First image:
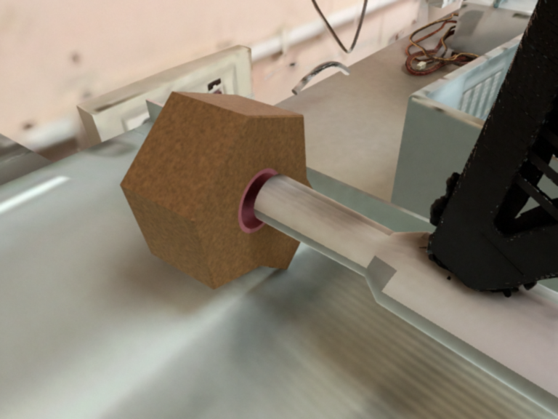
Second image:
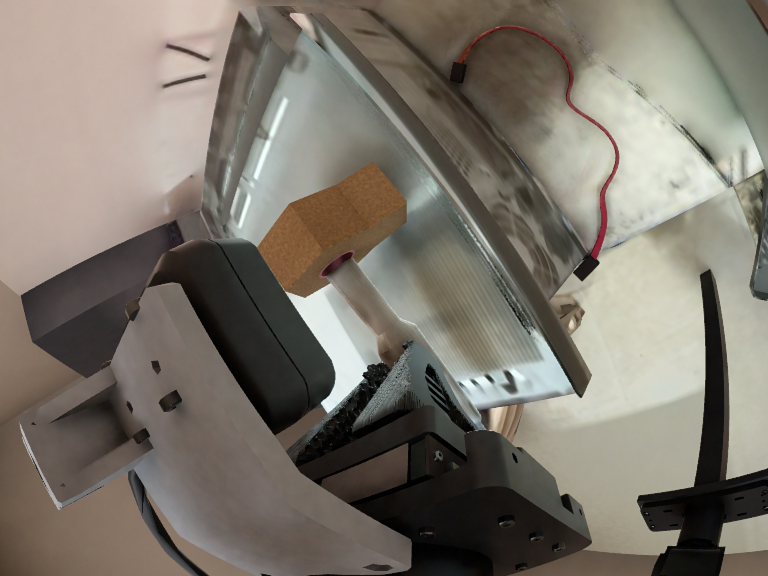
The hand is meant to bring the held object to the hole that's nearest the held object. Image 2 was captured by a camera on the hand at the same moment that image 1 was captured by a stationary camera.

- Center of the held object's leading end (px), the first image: (270, 196)
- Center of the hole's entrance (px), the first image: (261, 200)
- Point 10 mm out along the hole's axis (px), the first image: (287, 211)
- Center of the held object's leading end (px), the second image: (339, 267)
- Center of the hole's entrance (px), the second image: (337, 264)
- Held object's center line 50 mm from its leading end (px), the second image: (398, 346)
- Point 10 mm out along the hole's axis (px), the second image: (348, 279)
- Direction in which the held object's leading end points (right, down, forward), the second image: [-0.60, -0.80, 0.04]
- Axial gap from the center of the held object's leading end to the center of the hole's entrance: 2.5 mm
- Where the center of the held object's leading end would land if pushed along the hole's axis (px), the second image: (336, 263)
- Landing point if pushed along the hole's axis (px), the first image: (264, 193)
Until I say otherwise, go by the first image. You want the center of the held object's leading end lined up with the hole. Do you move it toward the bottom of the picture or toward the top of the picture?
Down
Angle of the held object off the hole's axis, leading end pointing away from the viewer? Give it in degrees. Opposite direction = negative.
1.1
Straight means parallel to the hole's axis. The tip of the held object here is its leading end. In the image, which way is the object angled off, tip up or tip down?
Tip up
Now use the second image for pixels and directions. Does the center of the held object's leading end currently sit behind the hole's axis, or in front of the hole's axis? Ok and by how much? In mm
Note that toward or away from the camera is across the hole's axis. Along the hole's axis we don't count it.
In front, 2.5 mm
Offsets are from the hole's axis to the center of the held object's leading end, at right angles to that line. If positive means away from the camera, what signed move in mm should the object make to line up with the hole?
+2.5 mm
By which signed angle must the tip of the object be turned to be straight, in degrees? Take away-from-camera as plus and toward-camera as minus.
+5.4°
